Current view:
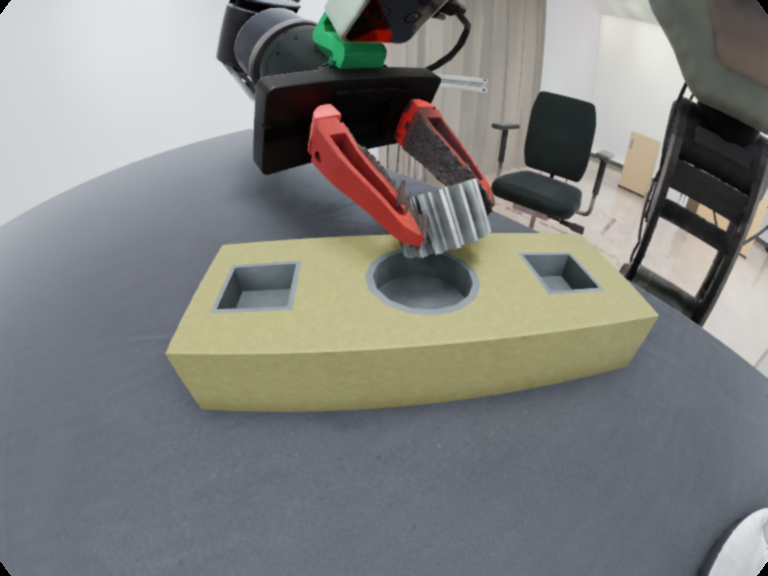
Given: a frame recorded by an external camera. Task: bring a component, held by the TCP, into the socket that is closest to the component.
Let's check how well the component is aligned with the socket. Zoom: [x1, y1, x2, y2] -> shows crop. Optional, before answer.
[310, 110, 570, 370]
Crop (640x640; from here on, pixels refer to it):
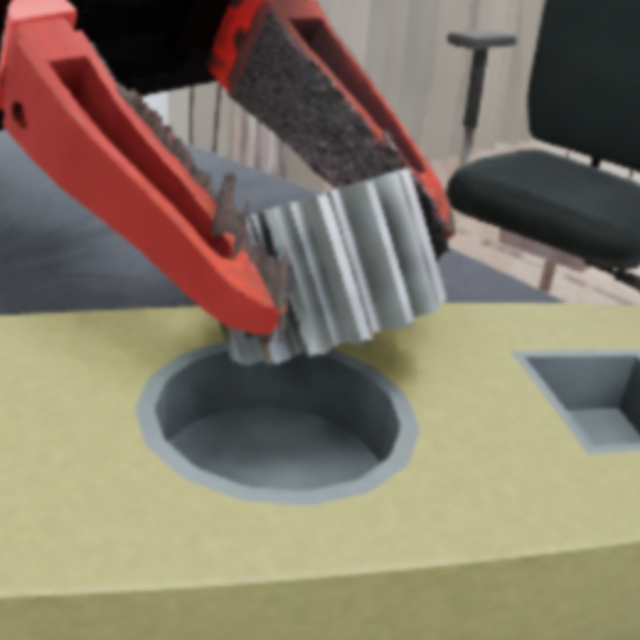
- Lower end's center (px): [338, 328]
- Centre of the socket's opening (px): [278, 409]
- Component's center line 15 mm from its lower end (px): [315, 252]
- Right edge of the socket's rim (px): [400, 425]
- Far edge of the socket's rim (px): [288, 348]
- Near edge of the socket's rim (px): [264, 489]
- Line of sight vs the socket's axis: 55°
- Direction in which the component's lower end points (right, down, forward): [0.32, 0.92, 0.24]
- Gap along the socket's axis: 11 mm
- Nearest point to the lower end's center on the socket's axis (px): [283, 357]
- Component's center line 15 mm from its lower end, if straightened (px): [347, 255]

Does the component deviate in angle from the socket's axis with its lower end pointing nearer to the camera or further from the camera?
Nearer

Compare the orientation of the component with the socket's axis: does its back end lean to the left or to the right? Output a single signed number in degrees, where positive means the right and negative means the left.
-23

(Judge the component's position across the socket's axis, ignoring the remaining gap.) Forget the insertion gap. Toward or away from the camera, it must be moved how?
Toward the camera

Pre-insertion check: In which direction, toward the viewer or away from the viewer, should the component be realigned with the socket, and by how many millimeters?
Toward the viewer, 13 mm
